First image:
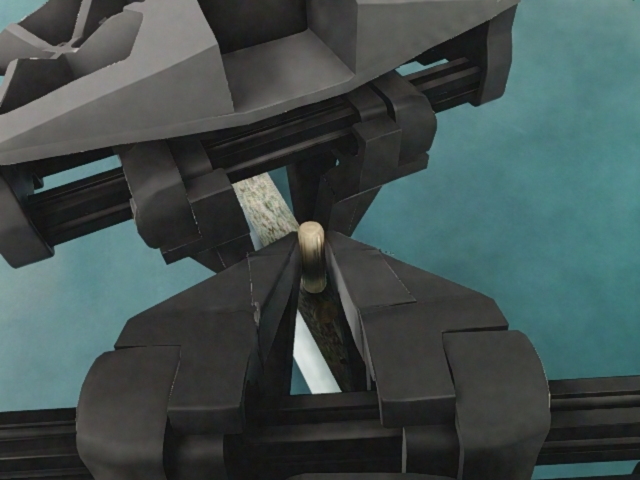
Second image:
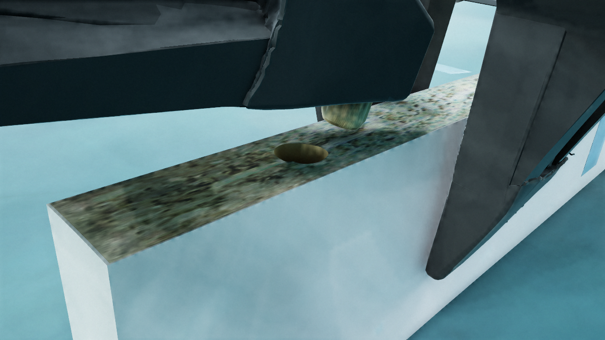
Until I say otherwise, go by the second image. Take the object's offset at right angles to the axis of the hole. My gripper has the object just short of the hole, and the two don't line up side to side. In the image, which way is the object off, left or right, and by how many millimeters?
Right, 5.7 mm
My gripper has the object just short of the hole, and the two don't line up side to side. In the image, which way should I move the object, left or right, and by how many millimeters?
Left, 5.7 mm
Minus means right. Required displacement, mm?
5.7 mm
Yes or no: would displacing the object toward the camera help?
Yes
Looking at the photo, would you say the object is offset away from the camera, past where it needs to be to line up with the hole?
Yes
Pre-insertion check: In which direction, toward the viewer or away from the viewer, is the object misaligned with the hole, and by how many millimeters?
Away from the viewer, 6.3 mm
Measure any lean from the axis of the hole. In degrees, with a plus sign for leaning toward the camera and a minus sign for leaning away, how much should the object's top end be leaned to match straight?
+6.8°
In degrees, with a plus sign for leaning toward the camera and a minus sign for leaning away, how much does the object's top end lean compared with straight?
-6.8°
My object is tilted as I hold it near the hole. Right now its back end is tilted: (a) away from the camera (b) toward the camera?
a
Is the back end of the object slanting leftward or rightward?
It slants rightward.
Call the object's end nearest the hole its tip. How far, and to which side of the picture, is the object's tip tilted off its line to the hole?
12.5° to the left
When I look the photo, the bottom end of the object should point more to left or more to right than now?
right
